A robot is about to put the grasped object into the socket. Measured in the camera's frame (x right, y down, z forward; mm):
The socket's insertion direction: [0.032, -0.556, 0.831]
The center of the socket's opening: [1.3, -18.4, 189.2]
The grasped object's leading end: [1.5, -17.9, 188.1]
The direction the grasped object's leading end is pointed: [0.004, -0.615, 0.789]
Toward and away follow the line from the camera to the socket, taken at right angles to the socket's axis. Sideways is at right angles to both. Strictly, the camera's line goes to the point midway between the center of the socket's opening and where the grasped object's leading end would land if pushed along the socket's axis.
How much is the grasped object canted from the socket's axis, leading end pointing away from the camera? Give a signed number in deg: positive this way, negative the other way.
-4

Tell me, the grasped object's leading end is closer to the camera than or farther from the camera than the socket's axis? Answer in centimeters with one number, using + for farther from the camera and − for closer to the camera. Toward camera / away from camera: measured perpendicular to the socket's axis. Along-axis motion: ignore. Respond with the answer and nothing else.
-0.02

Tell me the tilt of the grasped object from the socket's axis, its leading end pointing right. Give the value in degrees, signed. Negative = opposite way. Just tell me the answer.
-2
